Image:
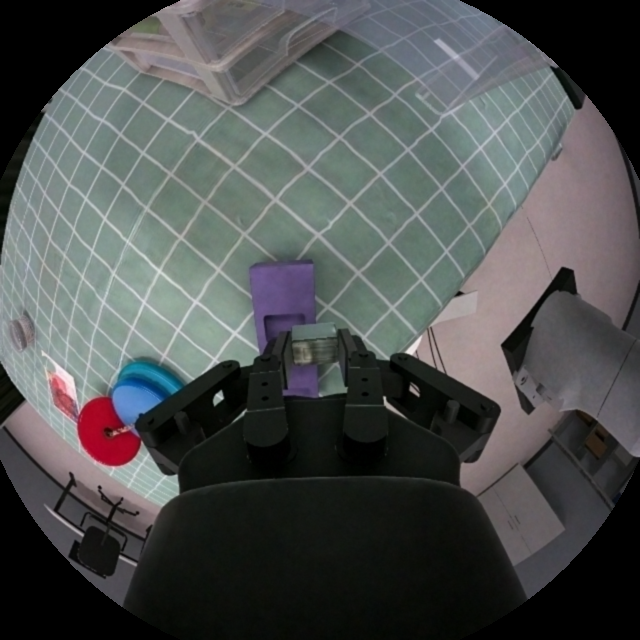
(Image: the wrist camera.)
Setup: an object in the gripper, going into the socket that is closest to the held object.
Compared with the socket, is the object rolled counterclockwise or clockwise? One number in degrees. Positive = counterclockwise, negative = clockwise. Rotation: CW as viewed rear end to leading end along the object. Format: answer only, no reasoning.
2
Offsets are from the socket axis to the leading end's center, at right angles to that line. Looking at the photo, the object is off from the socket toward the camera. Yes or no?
Yes
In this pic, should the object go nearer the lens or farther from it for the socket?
Farther
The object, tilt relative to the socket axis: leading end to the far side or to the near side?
Near side
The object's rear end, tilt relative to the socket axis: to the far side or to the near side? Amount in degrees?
Far side, 11 deg
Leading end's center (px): (313, 336)
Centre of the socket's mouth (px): (285, 328)
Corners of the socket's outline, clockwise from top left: (263, 315), (304, 313), (306, 341), (266, 343)
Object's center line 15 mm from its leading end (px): (315, 349)
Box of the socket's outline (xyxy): [263, 313, 306, 343]
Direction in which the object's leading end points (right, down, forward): [-0.08, -0.53, 0.84]
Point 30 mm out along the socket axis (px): (282, 346)
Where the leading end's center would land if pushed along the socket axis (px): (312, 325)
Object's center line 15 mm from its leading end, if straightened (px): (315, 345)
